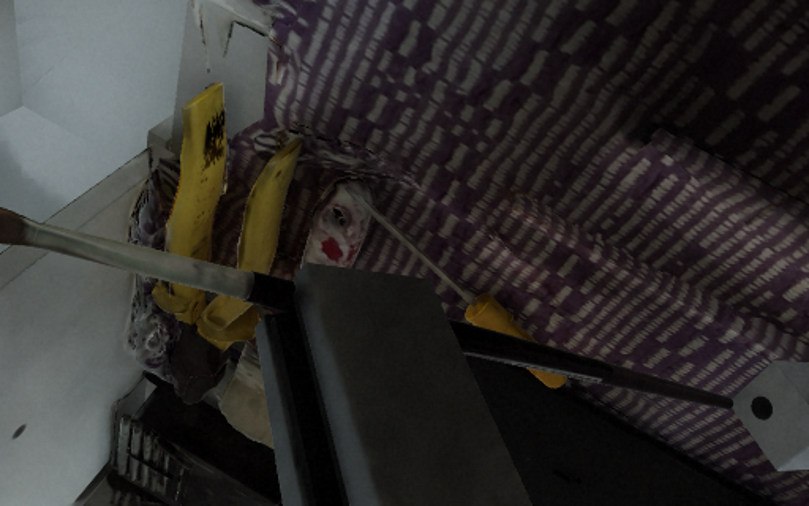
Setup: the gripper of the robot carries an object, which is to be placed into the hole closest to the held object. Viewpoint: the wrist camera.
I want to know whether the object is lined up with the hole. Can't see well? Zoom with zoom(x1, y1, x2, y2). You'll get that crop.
zoom(609, 306, 809, 506)
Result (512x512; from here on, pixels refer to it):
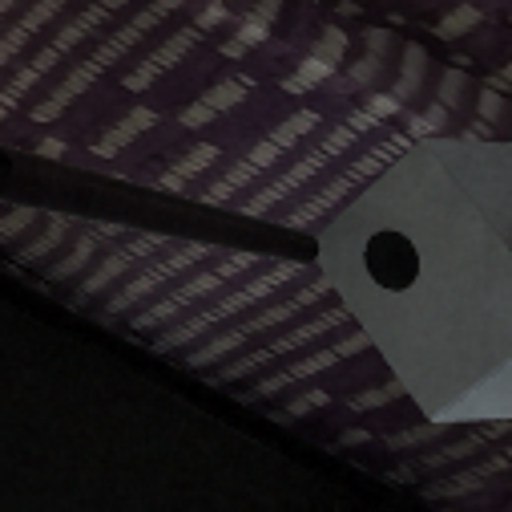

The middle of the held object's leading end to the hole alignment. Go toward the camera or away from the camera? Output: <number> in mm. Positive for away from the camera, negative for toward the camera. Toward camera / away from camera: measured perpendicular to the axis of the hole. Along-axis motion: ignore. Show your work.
Leading end at [309, 249], hole at [391, 260]
Gap along the axis ≈ 4.4 mm
Pushed straight in, it lands at [338, 249]
Its miss has a component of 51.6 px away from the camera
Scale that way ≈ 8.73 px/mm
Offset = 51.6 / 8.73 = 5.9 mm
Answer: -5.9

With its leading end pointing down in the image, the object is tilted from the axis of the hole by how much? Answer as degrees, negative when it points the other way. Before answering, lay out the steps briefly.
Leading end at [309, 249]
30 mm back along its center line: [138, 207]
If it were straight, that would be at [94, 246]
The difference has a component of 39.1 px up in the image
At about 10.78 px/mm, that's 39.1 / 10.78 = 3.6 mm
Its tail end leans asin(3.6 / 30) = 7° that way, so its leading end points down in the image
Answer: 7

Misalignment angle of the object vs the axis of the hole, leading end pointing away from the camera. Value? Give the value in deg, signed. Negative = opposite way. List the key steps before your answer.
Leading end at [309, 249]
30 mm back along its center line: [138, 207]
If it were straight, that would be at [94, 246]
The difference has a component of 42.4 px toward the camera
At about 8.02 px/mm, that's 42.4 / 8.02 = 5.3 mm
Its tail end leans asin(5.3 / 30) = 10° that way, so its leading end points away from the camera
Answer: 10

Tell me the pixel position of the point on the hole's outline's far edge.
[366, 259]

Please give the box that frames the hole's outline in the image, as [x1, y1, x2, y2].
[366, 232, 416, 288]

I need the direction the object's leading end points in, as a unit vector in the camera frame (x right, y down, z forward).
[0.81, 0.26, 0.52]

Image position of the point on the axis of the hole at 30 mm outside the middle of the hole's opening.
[177, 258]

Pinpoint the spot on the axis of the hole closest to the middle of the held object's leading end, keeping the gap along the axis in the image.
[362, 260]
